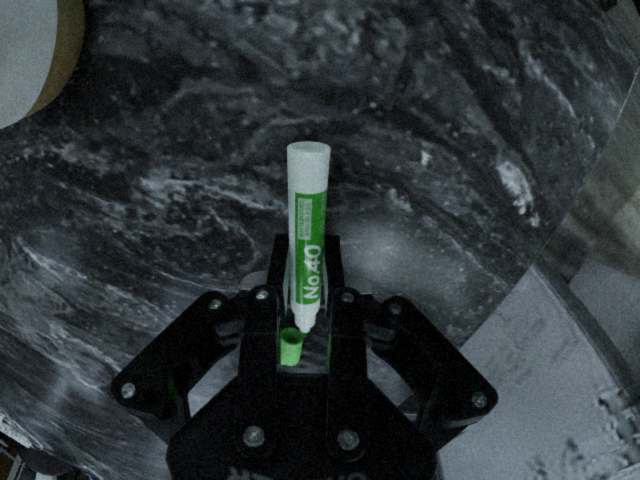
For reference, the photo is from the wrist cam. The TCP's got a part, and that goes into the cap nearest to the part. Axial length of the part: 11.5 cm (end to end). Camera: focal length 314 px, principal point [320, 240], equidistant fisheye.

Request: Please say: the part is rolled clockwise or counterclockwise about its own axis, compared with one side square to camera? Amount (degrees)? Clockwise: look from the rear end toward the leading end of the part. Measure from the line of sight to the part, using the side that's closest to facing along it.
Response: Hard to tell from this view: probably between 8° clockwise and 21° counterclockwise. A closer look or another angle would help.

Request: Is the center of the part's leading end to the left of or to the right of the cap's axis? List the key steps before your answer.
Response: Leading end at [304, 335], cap at [291, 335]
Gap along the axis ≈ 8.3 mm
Pushed straight in, it lands at [302, 343]
Its miss has a component of 12.1 px right
Scale that way ≈ 1.56 px/mm
Offset = 12.1 / 1.56 = 7.8 mm
Answer: Right

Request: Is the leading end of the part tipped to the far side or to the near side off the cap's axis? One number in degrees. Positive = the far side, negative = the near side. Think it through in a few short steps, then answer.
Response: If it were straight, the part would be seen about 43° from end-on
It's seen about 40° from end-on
Its rear end leans 43 - 40 = 3° to the near side, so its leading end points to the far side
Answer: 3

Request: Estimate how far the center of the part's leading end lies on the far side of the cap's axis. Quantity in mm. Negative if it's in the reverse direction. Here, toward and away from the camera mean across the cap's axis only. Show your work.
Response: Leading end at [304, 335], cap at [291, 335]
Gap along the axis ≈ 8.3 mm
Pushed straight in, it lands at [302, 343]
Its miss has a component of 4.6 px to the near side
Scale that way ≈ 1.15 px/mm
Offset = 4.6 / 1.15 = 4.0 mm
Answer: -4.0

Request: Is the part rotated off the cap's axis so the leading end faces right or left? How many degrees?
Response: 11° right

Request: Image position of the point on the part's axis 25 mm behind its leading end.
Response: [305, 306]

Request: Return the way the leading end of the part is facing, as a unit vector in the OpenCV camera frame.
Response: [-0.04, 0.85, 0.53]

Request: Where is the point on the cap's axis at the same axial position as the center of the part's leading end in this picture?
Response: [294, 327]
